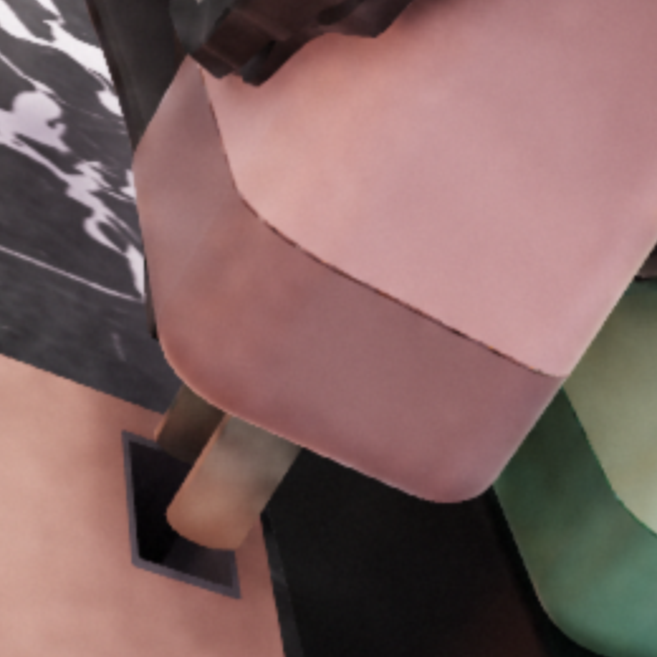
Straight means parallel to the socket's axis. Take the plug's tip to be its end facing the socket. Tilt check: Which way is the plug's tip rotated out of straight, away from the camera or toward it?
The tip is rotated 6° toward the camera.
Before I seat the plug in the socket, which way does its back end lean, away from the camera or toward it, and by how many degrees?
Away from the camera, by 6 degrees.
